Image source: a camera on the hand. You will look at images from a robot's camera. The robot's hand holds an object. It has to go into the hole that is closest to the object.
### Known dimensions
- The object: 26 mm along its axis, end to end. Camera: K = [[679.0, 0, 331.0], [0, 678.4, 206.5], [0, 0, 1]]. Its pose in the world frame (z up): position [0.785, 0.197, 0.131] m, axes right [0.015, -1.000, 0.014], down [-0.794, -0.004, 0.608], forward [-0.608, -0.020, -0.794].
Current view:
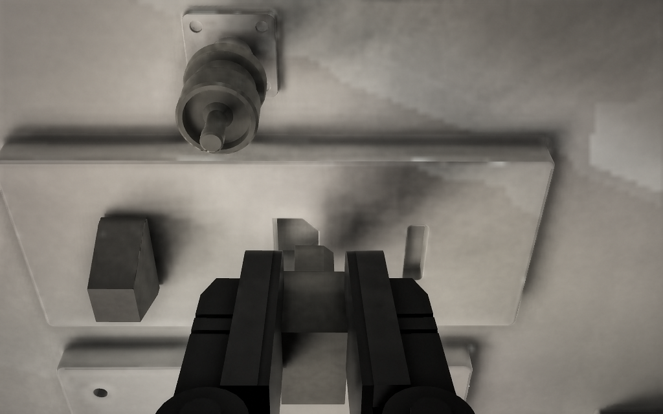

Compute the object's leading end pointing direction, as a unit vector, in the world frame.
[0.01, 0.01, -1.00]
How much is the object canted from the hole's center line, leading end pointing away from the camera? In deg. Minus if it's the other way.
-1
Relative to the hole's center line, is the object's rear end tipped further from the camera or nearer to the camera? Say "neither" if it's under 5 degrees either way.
neither
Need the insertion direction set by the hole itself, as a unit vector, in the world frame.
[0.00, 0.00, -1.00]
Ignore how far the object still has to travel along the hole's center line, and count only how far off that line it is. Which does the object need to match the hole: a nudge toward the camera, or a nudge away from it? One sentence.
It needs a nudge away from the camera.
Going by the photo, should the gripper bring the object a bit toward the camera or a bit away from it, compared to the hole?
A bit away from the camera, 1.1 mm.
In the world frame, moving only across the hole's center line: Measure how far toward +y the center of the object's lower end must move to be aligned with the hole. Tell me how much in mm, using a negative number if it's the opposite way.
3.9
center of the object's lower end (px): (313, 274)
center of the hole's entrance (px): (296, 250)
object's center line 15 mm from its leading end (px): (313, 326)
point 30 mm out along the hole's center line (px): (292, 353)
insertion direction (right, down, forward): [-0.01, -0.61, 0.79]
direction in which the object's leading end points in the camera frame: [-0.02, -0.62, 0.79]
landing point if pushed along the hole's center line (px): (313, 247)
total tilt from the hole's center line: 1 degree
